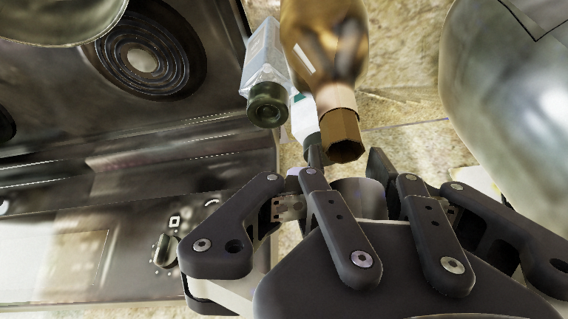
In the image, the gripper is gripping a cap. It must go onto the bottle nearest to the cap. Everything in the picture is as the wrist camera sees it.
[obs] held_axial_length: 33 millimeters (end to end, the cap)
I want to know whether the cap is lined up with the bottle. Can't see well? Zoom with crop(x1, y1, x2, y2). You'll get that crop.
crop(270, 90, 430, 250)
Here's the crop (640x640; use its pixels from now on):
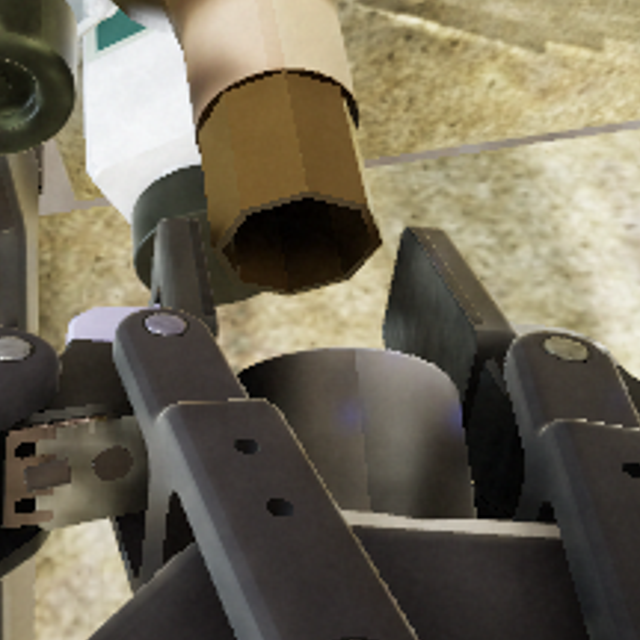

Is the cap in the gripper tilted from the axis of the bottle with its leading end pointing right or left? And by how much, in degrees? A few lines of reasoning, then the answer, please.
Leading end at (333, 395)
10 mm back along its center line: (339, 466)
If it were straight, that would be at (346, 463)
The difference has a component of 7.5 px left
At about 8.1 px/mm, that's 7.5 / 8.1 = 0.9 mm
Its rear end leans asin(0.9 / 10) = 5° that way, so its leading end points right
Answer: right, 5°

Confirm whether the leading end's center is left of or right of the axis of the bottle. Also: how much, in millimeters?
right, 1.1 mm

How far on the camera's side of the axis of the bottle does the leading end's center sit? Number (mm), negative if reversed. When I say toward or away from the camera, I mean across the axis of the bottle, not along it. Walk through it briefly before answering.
Leading end at (333, 395), bottle at (297, 247)
Gap along the axis ≈ 28.8 mm
Pushed straight on, it lands at (302, 229)
Its miss has a component of 16.5 px toward the camera
Scale that way ≈ 4.1 px/mm
Offset = 16.5 / 4.1 = 4.0 mm
Answer: 4.0

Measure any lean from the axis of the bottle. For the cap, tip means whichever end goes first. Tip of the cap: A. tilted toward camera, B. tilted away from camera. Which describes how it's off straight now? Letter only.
A

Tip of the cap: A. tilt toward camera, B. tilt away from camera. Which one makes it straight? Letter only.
B

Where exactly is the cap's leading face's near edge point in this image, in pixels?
(322, 341)

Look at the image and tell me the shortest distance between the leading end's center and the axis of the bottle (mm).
4.2 mm
